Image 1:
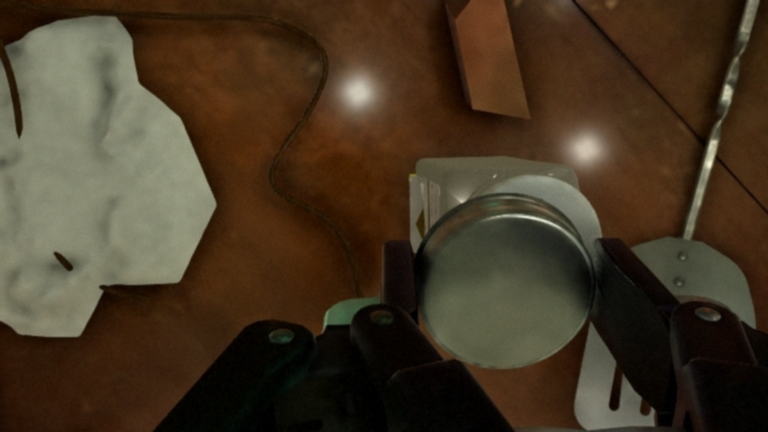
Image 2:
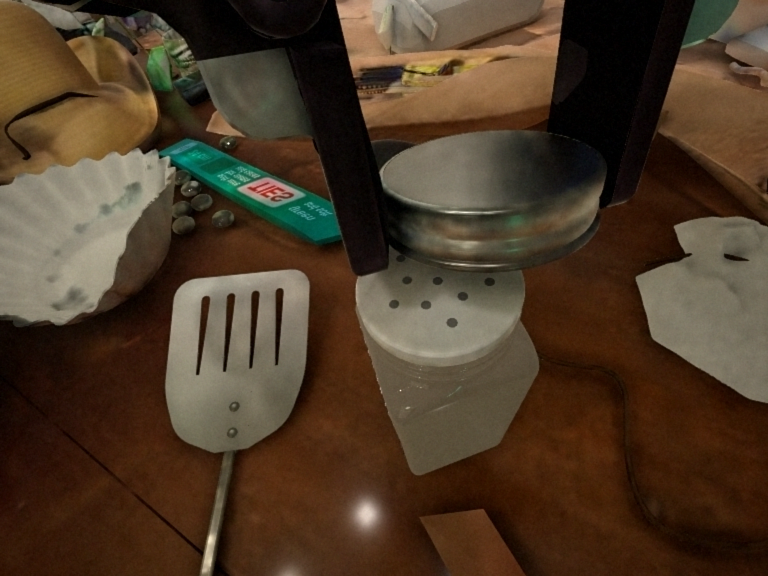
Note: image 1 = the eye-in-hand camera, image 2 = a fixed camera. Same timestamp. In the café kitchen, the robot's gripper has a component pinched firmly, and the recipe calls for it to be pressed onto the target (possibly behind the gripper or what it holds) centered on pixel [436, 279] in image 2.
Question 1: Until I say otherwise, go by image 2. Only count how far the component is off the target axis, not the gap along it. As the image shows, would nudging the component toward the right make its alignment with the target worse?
Yes

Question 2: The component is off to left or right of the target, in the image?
Right

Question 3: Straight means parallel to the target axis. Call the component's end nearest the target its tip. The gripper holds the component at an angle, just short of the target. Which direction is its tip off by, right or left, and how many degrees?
Right, 3 degrees

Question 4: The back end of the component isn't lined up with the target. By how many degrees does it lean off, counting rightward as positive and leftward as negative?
-3°

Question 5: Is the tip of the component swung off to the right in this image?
Yes.

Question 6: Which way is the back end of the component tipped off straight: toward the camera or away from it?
The back end is tipped away from the camera.

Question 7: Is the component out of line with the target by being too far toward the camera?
No
